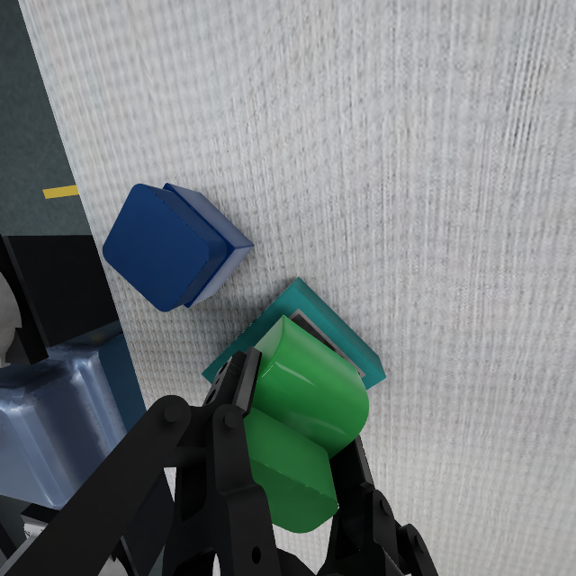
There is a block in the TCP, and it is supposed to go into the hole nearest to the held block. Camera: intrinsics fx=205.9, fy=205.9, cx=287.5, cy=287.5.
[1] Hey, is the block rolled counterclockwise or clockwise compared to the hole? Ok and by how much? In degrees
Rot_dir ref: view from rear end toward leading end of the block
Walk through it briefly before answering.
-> Across its leading end, its midline runs from [251, 349] to [324, 397]
Matched to the hole, that would run from [253, 347] to [322, 399]
So it's rolled about 4° counterclockwise
So: Counterclockwise, 4°
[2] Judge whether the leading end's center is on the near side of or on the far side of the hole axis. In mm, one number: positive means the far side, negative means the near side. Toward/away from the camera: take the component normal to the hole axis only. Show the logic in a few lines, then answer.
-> Leading end at [289, 374], hole at [299, 367]
Gap along the axis ≈ 22.0 mm
Pushed straight in, it lands at [295, 356]
Its miss has a component of 9.7 px to the near side
Scale that way ≈ 1.1 px/mm
Offset = 9.7 / 1.1 = 8.8 mm
So: -8.8
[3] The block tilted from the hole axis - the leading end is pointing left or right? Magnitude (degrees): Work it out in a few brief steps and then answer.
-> Leading end at [289, 374]
50 mm back along its center line: [294, 455]
If it were straight, that would be at [266, 448]
The difference has a component of 29.2 px right
At about 2.33 px/mm, that's 29.2 / 2.33 = 12.5 mm
Its rear end leans asin(12.5 / 50) = 14° that way, so its leading end points left
So: Left, 14°
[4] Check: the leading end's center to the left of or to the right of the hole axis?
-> Left
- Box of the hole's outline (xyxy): [244, 312, 360, 415]
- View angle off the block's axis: 41°
